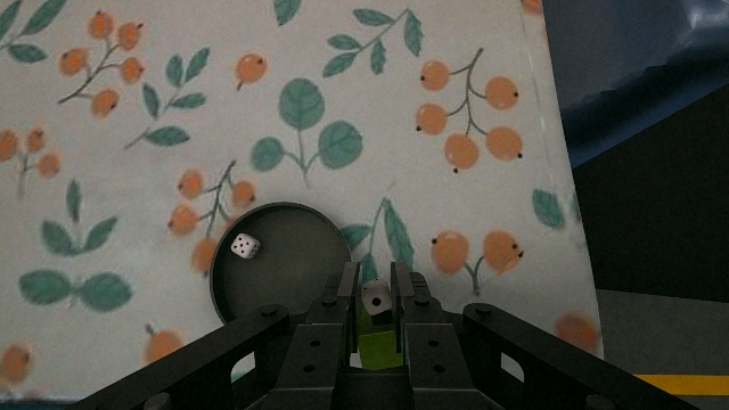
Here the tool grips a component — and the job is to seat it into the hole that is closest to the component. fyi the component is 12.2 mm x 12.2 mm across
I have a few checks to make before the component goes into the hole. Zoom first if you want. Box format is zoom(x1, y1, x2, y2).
zoom(310, 270, 430, 390)
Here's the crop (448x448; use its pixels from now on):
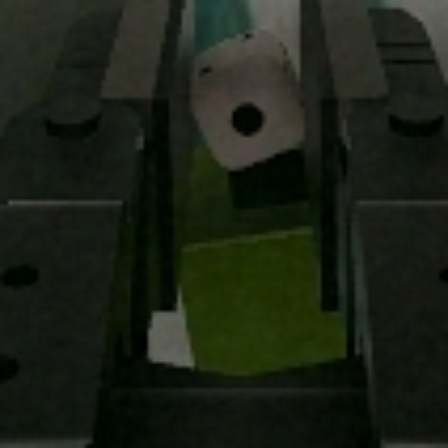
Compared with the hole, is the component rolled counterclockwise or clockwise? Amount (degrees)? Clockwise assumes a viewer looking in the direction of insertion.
1° clockwise
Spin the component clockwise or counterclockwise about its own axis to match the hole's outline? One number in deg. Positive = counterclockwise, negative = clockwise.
1
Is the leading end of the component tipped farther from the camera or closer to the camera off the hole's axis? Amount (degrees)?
0°
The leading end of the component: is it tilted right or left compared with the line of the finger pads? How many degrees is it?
23° right
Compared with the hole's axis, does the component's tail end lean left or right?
left
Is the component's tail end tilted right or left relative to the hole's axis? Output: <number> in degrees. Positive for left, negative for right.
15
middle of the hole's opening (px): [284, 176]
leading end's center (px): [268, 141]
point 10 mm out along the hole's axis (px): [271, 99]
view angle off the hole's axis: 64°
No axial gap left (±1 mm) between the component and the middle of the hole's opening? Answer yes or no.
no
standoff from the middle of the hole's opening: 5.6 mm
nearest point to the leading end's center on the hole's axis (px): [276, 133]
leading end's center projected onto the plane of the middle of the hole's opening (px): [275, 185]
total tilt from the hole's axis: 15°
